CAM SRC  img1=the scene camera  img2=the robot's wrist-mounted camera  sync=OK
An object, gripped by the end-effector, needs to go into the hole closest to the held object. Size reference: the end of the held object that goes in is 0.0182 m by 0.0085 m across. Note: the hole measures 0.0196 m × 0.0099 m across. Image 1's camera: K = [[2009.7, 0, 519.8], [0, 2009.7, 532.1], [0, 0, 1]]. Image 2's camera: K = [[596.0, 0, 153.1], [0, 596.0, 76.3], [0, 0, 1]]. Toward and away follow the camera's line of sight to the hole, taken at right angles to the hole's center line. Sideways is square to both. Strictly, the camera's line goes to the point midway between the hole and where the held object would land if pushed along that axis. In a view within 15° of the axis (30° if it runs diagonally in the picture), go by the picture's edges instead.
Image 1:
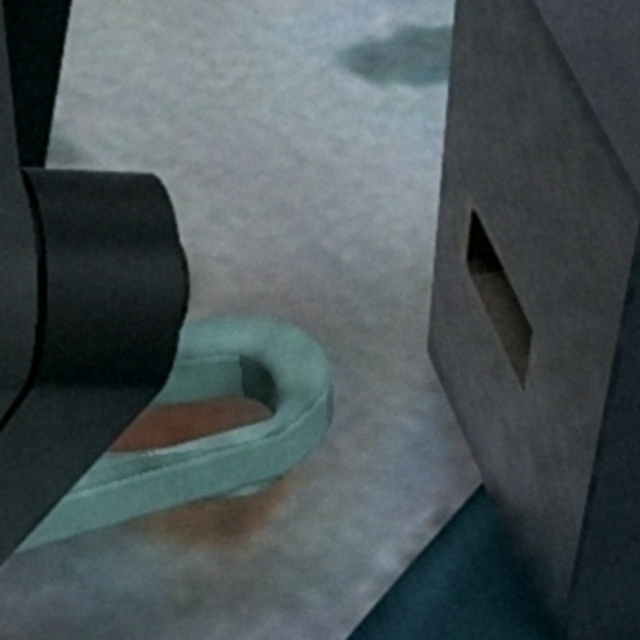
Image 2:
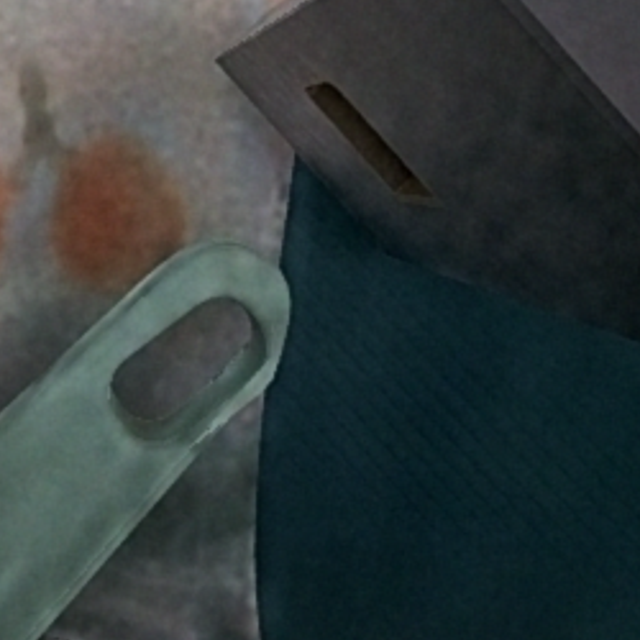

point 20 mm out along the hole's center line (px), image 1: (318, 331)

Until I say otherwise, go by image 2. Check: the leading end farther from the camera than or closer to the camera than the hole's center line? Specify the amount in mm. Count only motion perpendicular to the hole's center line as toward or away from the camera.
farther, 5 mm
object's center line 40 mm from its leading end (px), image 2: (39, 491)
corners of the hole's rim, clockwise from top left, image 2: (301, 88), (331, 80), (435, 198), (394, 192)

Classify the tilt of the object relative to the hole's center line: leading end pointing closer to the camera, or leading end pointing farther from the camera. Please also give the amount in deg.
closer, 1.5°

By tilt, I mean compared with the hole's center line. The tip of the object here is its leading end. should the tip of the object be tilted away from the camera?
yes
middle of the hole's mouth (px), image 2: (364, 139)
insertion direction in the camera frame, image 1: [0.94, -0.22, 0.27]
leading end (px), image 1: (330, 377)
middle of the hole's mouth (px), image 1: (497, 296)
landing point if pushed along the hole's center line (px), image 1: (505, 341)
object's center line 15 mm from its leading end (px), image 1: (191, 408)
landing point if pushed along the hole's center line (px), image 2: (368, 158)
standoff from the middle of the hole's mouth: 20 mm
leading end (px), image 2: (268, 259)

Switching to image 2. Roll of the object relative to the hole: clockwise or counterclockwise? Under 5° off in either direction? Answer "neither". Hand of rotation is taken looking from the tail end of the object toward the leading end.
neither

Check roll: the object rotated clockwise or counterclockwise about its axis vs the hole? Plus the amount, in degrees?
counterclockwise, 0.6°

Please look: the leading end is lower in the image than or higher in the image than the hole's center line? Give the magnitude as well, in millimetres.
lower, 2 mm

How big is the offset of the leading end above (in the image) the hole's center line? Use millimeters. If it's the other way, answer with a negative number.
-2

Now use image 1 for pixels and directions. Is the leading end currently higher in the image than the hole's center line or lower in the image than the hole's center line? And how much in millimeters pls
lower, 5 mm

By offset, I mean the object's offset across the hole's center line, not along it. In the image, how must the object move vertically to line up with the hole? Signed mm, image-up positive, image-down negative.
+5 mm
